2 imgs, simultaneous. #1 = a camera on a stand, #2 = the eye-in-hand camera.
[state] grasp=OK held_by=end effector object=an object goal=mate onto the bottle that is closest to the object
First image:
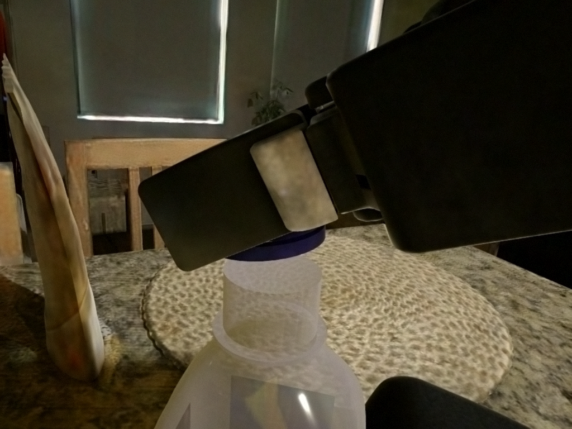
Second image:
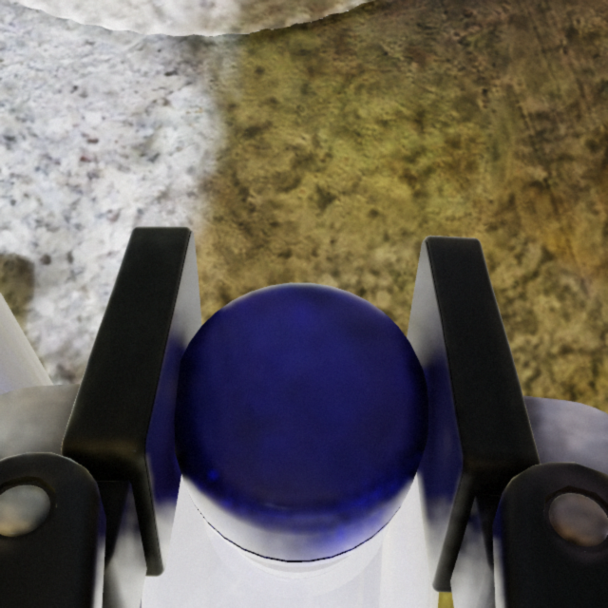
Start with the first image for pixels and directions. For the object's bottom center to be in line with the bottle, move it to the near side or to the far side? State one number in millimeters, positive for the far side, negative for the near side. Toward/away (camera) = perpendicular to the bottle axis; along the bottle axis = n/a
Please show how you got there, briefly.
Bottom at [265, 237], bottle at [273, 268]
Gap along the axis ≈ 8.5 mm
Pushed straight on, it lands at [263, 267]
Its miss has a component of 0.5 px to the far side
Scale that way ≈ 1.63 px/mm
Offset = 0.5 / 1.63 = 0.3 mm
Answer: -0.3
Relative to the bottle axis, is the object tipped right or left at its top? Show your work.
Bottom at [265, 237]
10 mm back along its center line: [263, 200]
If it were straight, that would be at [268, 200]
The difference has a component of 5.4 px left
At about 3.97 px/mm, that's 5.4 / 3.97 = 1.4 mm
Its top leans asin(1.4 / 10) = 8° that way, so its bottom points right
Answer: Left
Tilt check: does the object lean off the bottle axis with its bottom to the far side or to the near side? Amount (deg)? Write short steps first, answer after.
If it were straight, the object would be seen about 69° from end-on
It's seen about 70° from end-on
Its top leans 70 - 69 = 1° to the far side, so its bottom points to the near side
Answer: 1° to the near side
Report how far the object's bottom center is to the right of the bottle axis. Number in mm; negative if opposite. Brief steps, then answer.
Bottom at [265, 237], bottle at [273, 268]
Gap along the axis ≈ 8.5 mm
Pushed straight on, it lands at [263, 267]
Its miss has a component of 9.4 px left
Scale that way ≈ 3.77 px/mm
Offset = 9.4 / 3.77 = 2.5 mm
Answer: -2.5
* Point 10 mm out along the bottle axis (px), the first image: [275, 233]
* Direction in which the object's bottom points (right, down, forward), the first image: [0.05, 0.95, 0.29]
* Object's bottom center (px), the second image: [298, 446]
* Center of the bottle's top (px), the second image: [297, 475]
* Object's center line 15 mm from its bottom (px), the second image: [299, 405]
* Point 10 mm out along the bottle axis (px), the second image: [298, 463]
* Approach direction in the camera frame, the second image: [-0.01, 0.37, 0.93]
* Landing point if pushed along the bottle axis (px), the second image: [298, 458]
